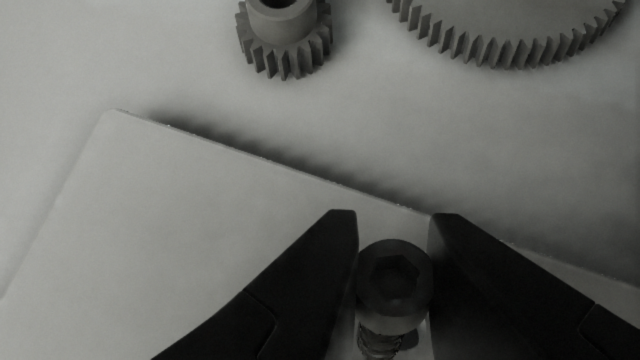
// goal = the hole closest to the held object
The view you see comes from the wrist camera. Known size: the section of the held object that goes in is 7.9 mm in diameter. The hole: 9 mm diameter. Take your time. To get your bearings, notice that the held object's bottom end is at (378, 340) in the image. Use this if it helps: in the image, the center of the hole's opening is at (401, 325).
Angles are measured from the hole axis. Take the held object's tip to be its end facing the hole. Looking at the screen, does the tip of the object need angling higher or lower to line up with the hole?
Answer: Higher
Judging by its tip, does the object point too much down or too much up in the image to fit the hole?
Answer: down
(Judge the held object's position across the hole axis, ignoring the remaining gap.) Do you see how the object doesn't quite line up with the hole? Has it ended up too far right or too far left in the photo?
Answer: It's ended up too far left.
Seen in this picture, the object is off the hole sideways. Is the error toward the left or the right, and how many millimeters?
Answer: Toward the left, 4.7 mm
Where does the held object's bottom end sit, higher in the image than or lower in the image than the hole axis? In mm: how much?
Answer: lower, 3.9 mm
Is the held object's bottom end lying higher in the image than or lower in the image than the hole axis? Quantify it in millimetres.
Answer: lower, 3.9 mm
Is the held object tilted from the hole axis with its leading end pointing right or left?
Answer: left
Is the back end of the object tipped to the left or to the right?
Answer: right
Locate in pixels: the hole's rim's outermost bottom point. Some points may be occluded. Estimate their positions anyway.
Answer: (402, 350)
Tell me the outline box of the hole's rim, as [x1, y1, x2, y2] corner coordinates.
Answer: [377, 302, 425, 350]
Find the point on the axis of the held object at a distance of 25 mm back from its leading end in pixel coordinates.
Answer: (392, 285)
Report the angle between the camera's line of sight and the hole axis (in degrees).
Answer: 11 degrees
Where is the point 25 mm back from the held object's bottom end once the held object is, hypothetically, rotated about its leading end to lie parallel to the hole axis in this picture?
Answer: (384, 312)
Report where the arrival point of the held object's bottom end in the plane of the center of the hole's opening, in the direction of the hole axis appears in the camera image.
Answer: (376, 346)
